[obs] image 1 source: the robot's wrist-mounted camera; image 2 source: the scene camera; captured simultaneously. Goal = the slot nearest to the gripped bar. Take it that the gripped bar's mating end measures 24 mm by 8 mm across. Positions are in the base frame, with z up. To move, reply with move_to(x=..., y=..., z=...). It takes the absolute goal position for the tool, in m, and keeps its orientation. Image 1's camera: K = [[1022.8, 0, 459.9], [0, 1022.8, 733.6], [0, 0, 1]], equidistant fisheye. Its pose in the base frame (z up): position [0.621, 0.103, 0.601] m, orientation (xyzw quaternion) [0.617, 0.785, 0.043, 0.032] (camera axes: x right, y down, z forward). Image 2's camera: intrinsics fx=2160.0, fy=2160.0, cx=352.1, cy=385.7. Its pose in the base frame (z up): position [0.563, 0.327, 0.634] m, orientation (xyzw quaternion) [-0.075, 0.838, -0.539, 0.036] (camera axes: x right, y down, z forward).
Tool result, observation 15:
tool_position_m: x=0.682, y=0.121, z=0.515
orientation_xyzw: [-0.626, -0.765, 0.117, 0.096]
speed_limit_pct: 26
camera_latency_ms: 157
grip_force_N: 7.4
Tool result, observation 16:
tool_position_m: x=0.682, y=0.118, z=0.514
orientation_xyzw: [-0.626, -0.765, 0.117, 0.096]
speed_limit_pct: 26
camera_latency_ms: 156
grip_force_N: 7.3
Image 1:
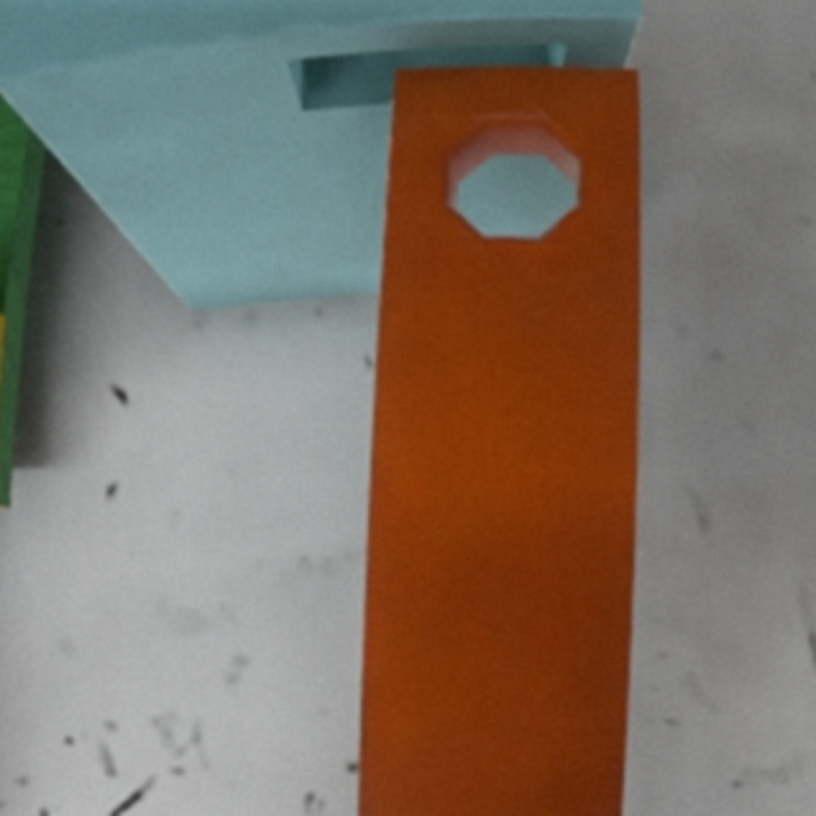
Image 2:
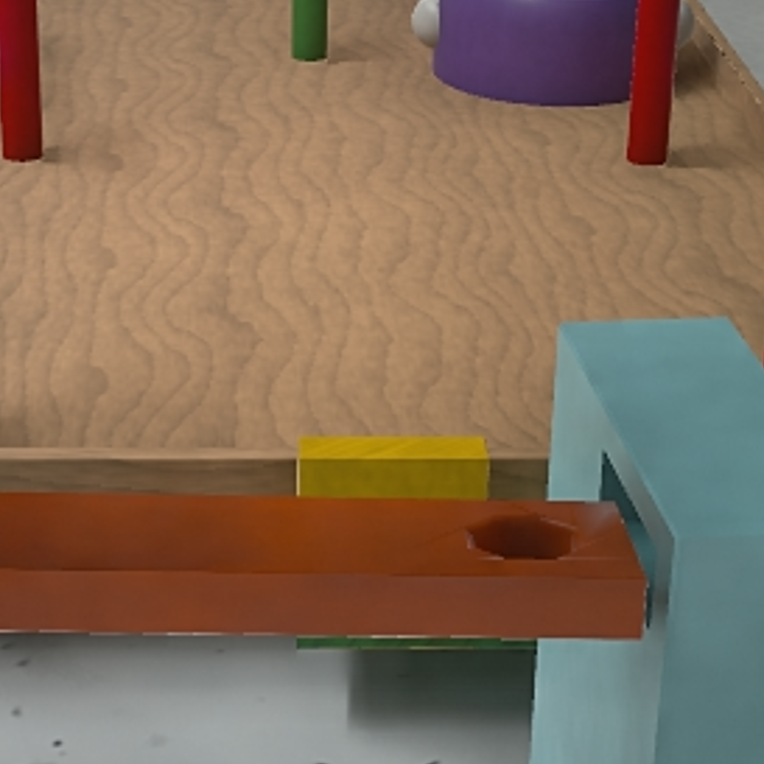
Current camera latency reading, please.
156 ms
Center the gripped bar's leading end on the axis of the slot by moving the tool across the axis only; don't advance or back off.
move_to(x=0.685, y=0.109, z=0.513)
